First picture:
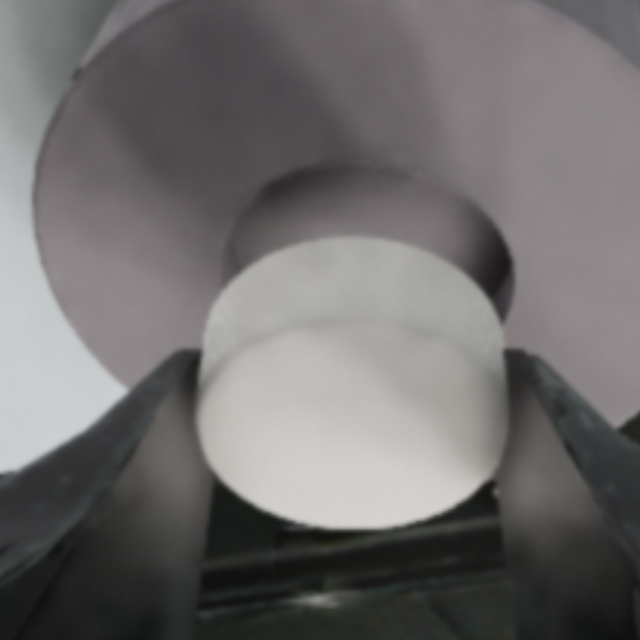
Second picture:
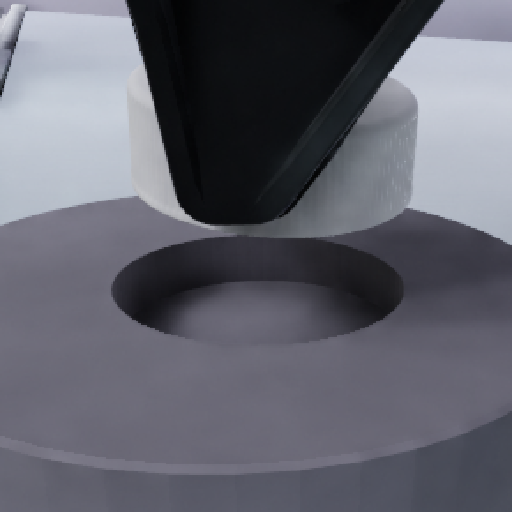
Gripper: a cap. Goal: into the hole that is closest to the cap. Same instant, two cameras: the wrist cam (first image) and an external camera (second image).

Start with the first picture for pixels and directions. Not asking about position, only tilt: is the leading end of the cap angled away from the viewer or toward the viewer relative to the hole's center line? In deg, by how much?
away, 2 degrees
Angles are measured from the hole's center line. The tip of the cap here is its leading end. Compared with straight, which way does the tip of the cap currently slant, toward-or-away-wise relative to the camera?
Away from the camera
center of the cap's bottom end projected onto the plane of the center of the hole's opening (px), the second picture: [278, 283]
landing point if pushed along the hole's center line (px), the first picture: [366, 271]
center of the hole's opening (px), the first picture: [365, 281]
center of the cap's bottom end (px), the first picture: [353, 353]
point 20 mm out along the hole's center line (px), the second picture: [264, 166]
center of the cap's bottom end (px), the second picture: [278, 180]
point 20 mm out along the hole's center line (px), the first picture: [350, 374]
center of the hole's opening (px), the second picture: [265, 281]
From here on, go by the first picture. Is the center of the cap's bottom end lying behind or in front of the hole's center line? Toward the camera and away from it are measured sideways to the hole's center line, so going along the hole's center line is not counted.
in front
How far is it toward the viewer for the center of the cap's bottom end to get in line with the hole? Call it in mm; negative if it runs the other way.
-2.2
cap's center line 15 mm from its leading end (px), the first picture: [351, 432]
